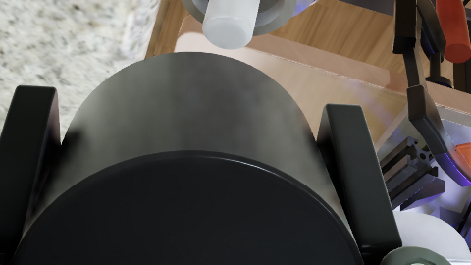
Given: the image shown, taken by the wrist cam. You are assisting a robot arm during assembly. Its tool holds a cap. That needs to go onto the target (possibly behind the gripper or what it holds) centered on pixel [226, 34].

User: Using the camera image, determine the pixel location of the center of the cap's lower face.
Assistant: (190, 174)
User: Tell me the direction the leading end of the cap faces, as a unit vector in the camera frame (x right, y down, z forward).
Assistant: [-0.08, -0.32, 0.94]
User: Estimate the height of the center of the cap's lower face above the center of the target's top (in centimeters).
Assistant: 3.89 cm
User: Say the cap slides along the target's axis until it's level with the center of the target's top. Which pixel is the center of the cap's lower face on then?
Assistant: (225, 35)
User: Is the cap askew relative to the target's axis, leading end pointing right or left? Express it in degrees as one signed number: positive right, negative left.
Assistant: -6
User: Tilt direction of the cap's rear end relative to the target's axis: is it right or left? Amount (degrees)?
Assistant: right, 6°
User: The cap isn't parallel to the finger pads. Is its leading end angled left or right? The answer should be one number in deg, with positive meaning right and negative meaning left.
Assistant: 1
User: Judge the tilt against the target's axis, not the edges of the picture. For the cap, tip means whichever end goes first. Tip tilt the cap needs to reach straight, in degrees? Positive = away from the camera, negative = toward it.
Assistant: -34°
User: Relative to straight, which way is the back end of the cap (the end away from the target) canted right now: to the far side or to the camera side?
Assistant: Camera side
